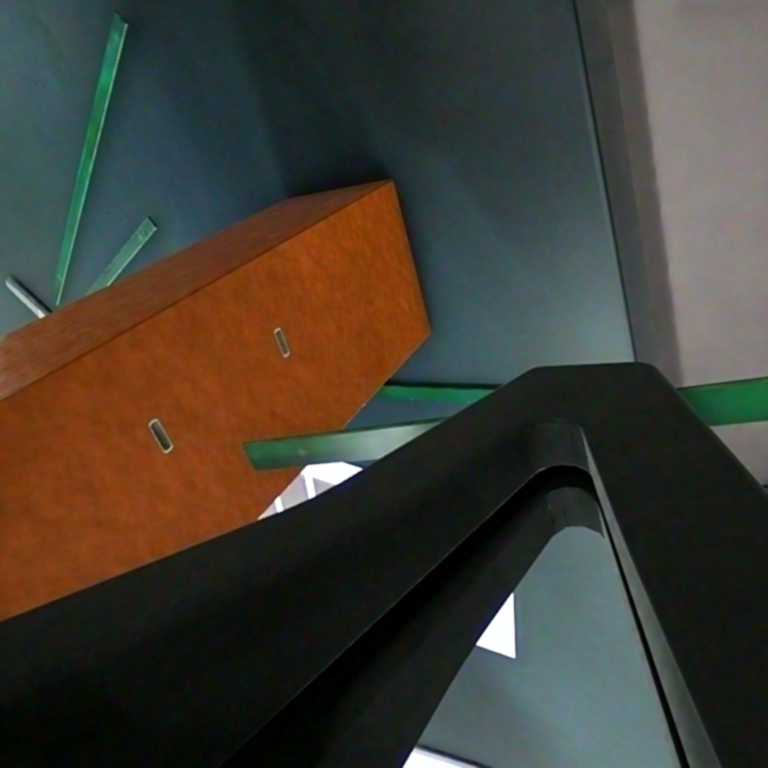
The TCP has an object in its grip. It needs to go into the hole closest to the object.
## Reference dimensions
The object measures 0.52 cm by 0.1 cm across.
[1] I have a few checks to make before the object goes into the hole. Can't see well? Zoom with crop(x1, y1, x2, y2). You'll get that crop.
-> crop(140, 330, 470, 660)
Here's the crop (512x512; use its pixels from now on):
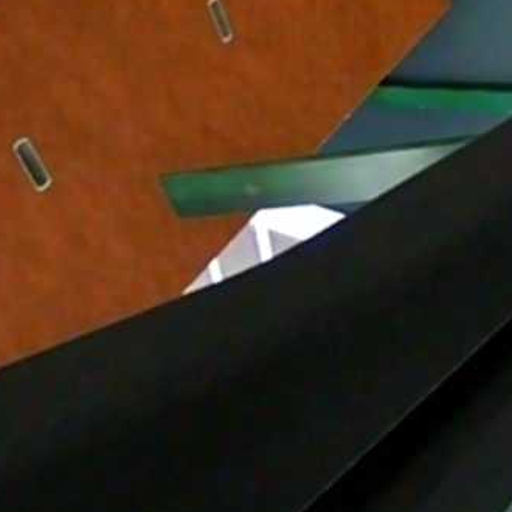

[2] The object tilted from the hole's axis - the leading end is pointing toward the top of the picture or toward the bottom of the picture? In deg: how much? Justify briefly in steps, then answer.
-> Leading end at x=170, y=196
20 mm back along its center line: x=356, y=176
If it were straight, that would be at x=336, y=227
The difference has a component of 55.1 px toward the top of the picture
At about 11.89 px/mm, that's 55.1 / 11.89 = 4.6 mm
Its back end leans asin(4.6 / 20) = 13° that way, so its leading end points toward the bottom of the picture
Answer: Down, 13°

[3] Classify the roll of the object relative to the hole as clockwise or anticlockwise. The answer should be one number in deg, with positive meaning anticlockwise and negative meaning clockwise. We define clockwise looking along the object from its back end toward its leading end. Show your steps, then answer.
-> Across its leading end, its midline runs from x=158, y=175 to x=182, y=217
Matched to the hole, that would run from x=158, y=175 to x=182, y=217
So it's rolled about 0°
Answer: 0

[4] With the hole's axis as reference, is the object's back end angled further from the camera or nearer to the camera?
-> Further

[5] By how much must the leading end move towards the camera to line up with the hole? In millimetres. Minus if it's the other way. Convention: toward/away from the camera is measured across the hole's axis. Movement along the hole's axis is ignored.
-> 0.0
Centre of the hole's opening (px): x=32, y=164
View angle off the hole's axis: 34°
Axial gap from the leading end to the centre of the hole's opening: 22.6 mm
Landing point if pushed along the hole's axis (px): x=31, y=170
